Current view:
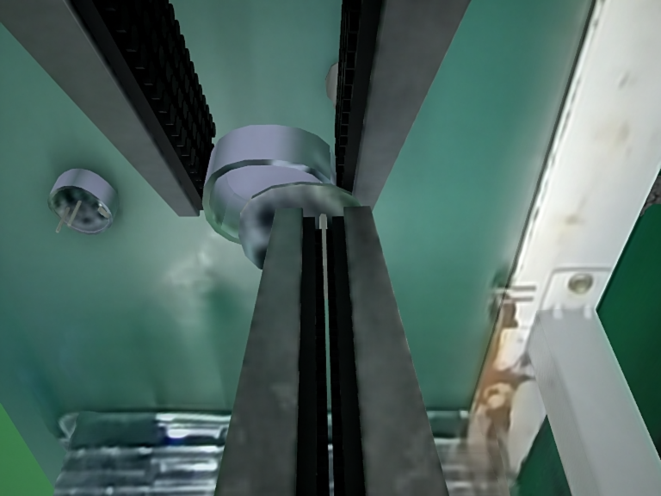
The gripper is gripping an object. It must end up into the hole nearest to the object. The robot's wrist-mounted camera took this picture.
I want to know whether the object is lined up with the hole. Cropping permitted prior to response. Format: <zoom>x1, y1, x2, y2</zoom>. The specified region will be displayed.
<zoom>170, 30, 500, 360</zoom>
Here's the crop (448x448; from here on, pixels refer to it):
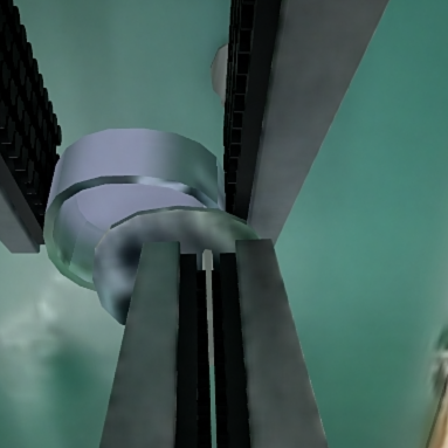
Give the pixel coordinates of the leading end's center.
(181, 271)
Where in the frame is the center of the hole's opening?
(137, 239)
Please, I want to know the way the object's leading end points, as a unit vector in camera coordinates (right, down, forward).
[-0.02, -0.53, 0.84]
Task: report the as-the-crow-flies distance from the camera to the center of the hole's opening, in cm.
12.2 cm
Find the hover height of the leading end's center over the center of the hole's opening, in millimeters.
9.1
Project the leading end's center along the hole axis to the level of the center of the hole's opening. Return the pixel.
(182, 230)
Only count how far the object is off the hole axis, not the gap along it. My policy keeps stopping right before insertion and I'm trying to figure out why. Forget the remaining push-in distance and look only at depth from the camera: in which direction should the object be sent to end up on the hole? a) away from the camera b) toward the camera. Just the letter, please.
a
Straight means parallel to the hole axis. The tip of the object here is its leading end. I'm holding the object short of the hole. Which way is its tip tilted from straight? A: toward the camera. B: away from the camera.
B
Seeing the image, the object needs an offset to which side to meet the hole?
The left
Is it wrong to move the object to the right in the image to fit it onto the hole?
Yes
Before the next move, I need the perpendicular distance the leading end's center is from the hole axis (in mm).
6.9
